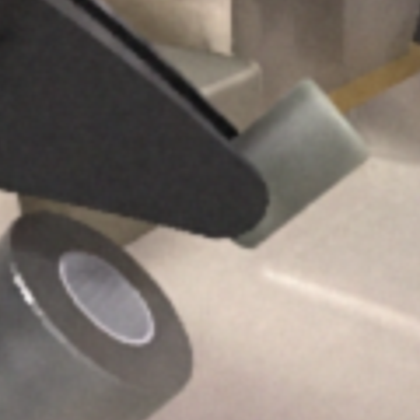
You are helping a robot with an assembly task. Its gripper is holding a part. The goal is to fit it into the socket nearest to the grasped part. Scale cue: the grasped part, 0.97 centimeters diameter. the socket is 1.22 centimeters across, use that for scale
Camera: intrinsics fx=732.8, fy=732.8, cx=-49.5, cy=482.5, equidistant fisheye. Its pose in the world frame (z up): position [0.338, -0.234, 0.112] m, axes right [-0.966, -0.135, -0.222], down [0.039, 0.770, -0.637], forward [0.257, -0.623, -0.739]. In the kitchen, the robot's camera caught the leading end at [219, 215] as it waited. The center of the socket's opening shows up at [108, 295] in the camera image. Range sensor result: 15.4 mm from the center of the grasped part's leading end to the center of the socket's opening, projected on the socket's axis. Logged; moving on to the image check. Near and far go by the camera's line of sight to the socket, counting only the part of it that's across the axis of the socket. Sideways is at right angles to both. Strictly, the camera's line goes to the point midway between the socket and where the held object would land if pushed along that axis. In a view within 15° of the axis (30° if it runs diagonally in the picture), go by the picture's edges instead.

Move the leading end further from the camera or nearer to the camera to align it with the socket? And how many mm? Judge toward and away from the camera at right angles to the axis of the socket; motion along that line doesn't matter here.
nearer, 1 mm
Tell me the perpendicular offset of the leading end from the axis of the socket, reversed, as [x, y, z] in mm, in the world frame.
[1.7, -0.1, 1.6]
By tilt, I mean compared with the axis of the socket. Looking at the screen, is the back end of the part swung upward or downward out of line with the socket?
downward
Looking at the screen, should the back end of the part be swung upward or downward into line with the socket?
upward
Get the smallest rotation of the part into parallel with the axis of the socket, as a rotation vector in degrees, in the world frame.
[-1, 5, -1]
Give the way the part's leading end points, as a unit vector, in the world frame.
[0.75, 0.02, -0.66]
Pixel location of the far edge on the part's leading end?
[225, 208]
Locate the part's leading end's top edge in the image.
[187, 178]
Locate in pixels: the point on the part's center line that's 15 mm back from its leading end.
[329, 124]
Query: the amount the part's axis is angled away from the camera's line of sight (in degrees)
78°
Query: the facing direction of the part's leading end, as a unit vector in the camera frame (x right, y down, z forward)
[-0.59, 0.46, 0.67]
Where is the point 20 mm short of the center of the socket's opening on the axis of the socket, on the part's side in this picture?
[232, 171]
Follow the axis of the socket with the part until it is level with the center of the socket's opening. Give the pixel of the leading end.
[124, 307]
